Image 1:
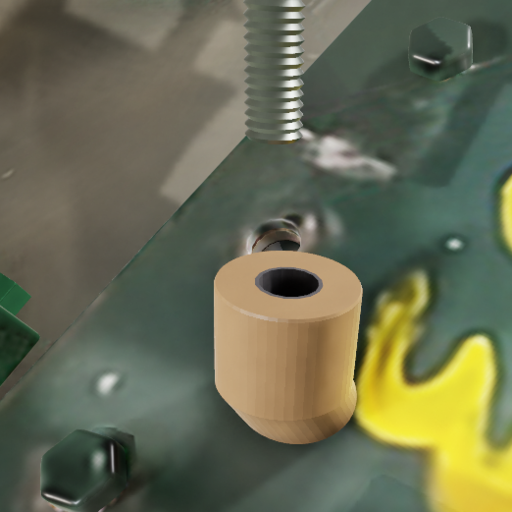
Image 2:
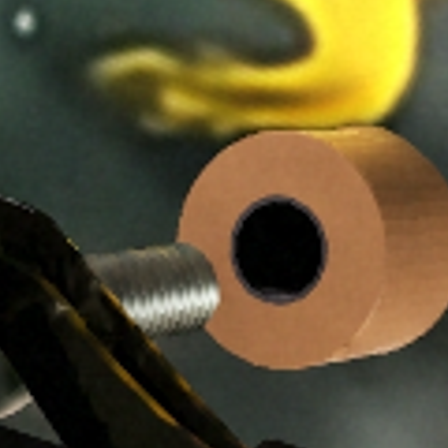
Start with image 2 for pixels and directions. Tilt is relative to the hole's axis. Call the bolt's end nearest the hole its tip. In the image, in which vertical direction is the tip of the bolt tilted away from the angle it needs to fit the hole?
Up
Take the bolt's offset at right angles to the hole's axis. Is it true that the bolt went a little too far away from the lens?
No
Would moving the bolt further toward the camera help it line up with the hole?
No
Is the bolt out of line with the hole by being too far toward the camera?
Yes
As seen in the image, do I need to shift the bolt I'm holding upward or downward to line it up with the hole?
upward
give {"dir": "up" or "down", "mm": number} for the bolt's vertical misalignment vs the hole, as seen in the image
{"dir": "down", "mm": 3.1}
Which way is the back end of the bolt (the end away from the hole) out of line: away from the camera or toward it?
Away from the camera
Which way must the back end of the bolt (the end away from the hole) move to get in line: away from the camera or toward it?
Toward it
